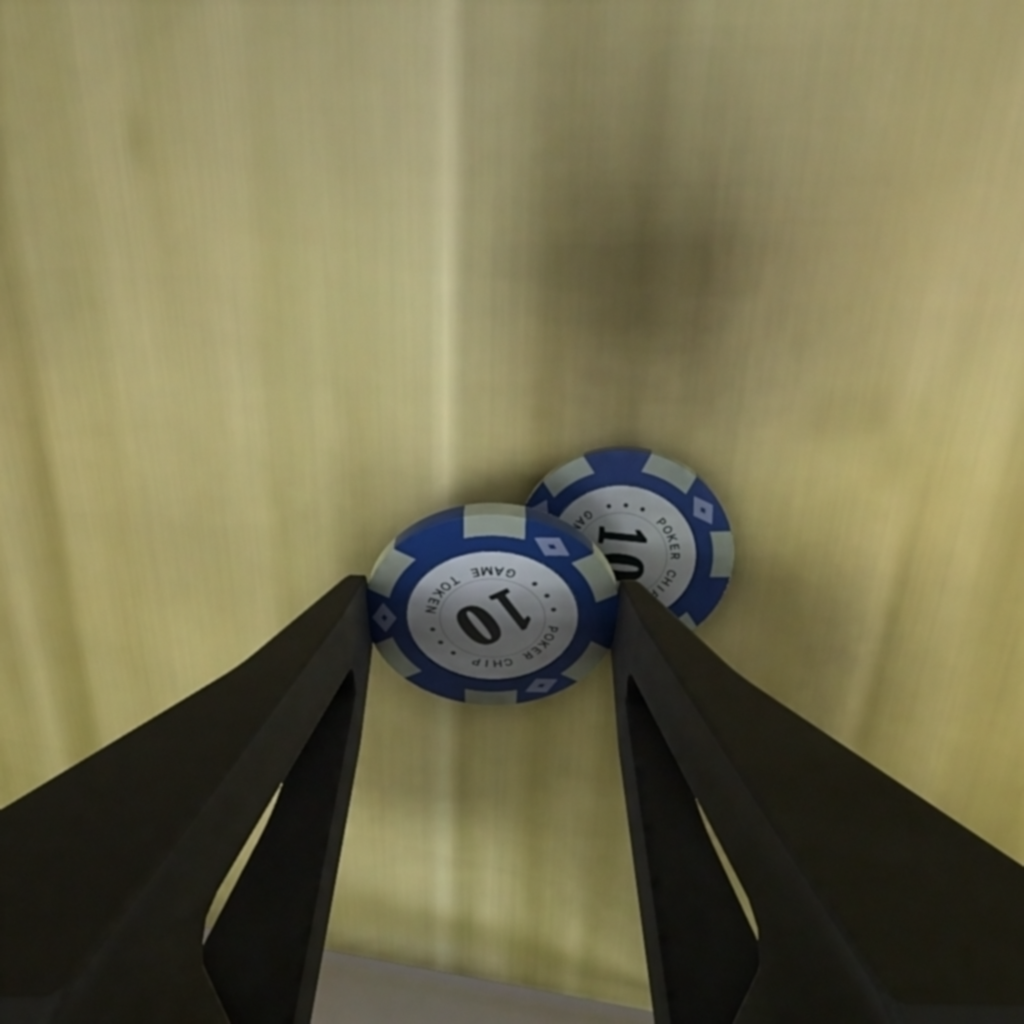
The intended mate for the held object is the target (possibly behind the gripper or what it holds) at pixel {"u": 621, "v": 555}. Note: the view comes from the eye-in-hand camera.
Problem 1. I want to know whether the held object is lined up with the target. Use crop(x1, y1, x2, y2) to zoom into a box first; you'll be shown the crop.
crop(190, 380, 800, 990)
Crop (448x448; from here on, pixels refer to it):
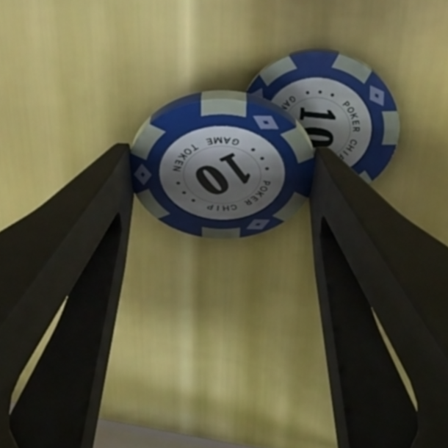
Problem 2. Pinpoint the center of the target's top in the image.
(316, 128)
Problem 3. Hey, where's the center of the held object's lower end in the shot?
(222, 166)
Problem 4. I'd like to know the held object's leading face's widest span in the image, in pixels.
183 px
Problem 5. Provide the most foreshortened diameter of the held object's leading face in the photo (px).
139 px
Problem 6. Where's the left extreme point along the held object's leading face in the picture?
(130, 153)
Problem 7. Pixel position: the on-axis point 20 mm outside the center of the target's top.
(312, 164)
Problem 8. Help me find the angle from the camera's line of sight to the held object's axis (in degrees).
41.7°
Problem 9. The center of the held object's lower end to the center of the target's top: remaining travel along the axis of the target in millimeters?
22.5 mm
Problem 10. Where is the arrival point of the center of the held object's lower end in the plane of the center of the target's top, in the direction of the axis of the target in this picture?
(240, 127)
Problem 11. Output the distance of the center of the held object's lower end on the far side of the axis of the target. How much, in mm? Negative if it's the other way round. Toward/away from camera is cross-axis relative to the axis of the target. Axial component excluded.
5.4
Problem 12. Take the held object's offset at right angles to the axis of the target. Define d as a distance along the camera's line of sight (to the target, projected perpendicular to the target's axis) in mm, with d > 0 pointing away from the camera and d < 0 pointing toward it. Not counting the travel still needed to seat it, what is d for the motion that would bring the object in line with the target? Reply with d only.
-5.4
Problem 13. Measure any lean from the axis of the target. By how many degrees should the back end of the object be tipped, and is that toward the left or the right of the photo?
13.3°, toward the left.
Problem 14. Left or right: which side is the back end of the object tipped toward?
Right
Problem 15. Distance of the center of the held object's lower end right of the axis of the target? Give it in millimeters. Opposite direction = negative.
-18.8
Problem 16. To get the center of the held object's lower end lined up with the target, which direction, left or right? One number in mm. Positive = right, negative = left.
18.8
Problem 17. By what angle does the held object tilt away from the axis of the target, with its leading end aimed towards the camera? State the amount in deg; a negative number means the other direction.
12.3
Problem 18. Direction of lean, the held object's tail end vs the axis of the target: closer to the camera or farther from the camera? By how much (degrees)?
Farther, 12.3°
